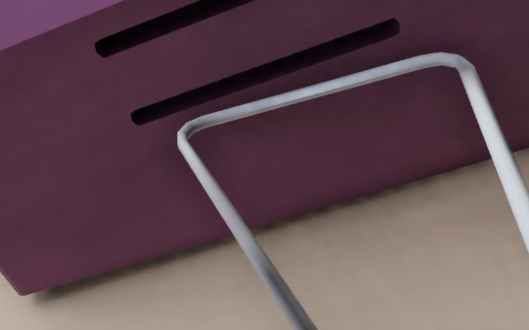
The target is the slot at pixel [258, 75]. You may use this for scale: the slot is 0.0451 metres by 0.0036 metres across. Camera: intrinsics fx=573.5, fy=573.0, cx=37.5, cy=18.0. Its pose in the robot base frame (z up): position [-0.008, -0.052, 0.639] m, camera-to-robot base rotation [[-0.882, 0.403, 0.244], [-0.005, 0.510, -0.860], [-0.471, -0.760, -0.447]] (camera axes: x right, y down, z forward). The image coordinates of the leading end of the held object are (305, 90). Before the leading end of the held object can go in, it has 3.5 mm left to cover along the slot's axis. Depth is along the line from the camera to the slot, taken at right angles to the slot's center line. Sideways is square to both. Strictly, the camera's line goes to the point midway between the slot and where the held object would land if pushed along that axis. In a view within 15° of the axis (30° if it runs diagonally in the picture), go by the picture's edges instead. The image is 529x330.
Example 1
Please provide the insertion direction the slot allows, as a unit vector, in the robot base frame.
[0.00, -1.00, 0.00]

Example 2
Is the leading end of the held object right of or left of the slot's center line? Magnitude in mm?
5.1 mm right

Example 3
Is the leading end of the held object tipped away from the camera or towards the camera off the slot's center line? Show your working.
Leading end at (305, 90)
30 mm back along its center line: (388, 212)
If it were straight, that would be at (407, 249)
The difference has a component of 35.7 px towards the camera
At about 5.53 px/mm, that's 35.7 / 5.53 = 6.5 mm
Its rear end leans asin(6.5 / 30) = 13° that way, so its leading end points away from the camera
=> Away

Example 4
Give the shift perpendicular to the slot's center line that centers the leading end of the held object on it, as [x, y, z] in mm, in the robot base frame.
[5.5, 0.0, 3.4]

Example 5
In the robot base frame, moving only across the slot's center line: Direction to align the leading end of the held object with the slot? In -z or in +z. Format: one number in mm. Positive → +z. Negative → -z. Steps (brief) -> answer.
Move right ≈ -5.1 mm, along [-0.99, 0.00, 0.12]
Move away from the camera ≈ -4.1 mm, along [-0.12, 0.00, -0.99]
z: -5.1 × 0.12 + -4.1 × -0.99 = 3.4 mm
=> 3.4

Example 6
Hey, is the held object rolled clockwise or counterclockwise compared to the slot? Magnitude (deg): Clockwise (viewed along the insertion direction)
3° clockwise

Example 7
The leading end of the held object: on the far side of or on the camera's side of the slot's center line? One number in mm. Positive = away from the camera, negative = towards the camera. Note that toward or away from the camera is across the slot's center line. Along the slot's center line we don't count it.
4.1

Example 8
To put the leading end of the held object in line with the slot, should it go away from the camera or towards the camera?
Towards

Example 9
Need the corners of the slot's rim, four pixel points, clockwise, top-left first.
(127, 112), (398, 16), (401, 33), (135, 127)

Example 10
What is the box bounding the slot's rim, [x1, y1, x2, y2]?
[127, 16, 401, 127]

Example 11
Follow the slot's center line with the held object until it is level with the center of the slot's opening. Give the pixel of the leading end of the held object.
(297, 77)

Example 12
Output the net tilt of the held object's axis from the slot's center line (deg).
12
